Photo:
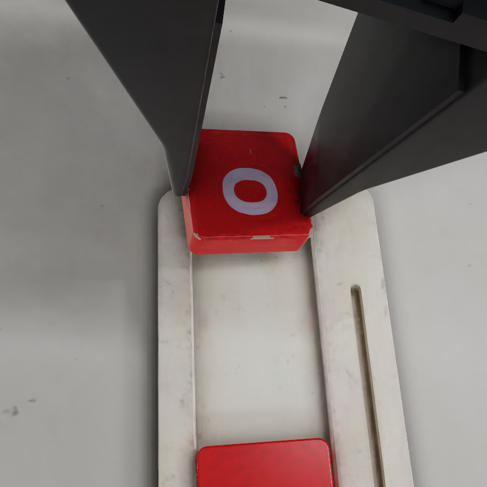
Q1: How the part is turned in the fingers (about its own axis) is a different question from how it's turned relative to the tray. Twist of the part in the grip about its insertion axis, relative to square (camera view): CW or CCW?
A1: CCW
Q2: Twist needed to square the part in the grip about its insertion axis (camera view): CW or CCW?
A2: CW
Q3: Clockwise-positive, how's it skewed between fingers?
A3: -12.3°
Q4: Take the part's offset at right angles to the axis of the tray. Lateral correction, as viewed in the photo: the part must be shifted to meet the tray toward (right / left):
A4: Right
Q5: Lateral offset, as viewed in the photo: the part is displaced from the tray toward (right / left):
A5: Left
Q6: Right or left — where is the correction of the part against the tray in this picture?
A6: Right
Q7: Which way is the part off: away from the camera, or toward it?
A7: away
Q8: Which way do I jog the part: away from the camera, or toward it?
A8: toward
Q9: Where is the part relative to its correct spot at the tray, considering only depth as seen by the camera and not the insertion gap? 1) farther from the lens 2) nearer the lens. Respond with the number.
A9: 1
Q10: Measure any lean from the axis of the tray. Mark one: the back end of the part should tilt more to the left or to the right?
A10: left
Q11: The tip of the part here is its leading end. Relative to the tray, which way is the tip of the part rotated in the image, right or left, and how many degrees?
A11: Left, 12.9 degrees
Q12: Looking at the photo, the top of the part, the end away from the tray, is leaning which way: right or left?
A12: right
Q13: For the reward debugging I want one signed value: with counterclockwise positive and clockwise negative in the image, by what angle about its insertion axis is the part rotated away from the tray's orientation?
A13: 5.7°
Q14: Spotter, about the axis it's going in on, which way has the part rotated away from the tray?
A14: Counterclockwise
